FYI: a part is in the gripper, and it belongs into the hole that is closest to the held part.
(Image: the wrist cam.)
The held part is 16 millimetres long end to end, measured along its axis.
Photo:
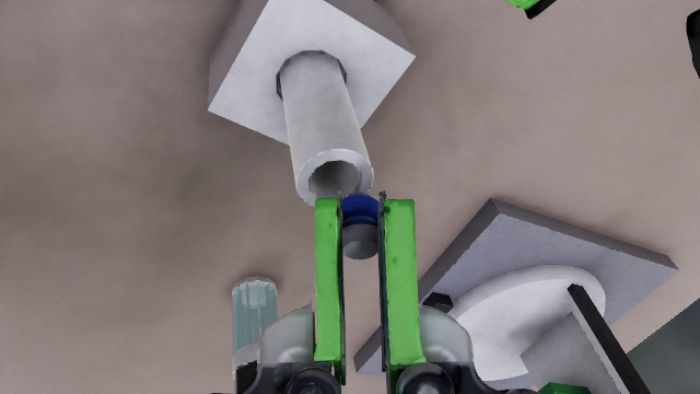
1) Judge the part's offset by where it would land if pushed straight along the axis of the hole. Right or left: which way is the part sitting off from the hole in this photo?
right
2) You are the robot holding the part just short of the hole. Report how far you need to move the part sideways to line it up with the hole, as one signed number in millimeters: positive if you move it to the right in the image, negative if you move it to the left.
-4.8 mm
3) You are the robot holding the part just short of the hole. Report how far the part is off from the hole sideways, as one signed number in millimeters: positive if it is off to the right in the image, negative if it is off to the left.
+4.8 mm
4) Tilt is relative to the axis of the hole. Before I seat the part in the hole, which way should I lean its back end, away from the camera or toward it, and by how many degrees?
Toward the camera, by 8 degrees.
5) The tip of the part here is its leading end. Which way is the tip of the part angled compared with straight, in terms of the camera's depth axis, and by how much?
Toward the camera, 8°
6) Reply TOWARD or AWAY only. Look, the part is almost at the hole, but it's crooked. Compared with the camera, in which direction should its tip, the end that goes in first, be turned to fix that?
AWAY
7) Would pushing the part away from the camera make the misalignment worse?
Yes
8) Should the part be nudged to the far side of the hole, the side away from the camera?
No
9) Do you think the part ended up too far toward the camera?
No
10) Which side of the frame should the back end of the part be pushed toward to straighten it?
Right
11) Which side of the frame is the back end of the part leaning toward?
Left
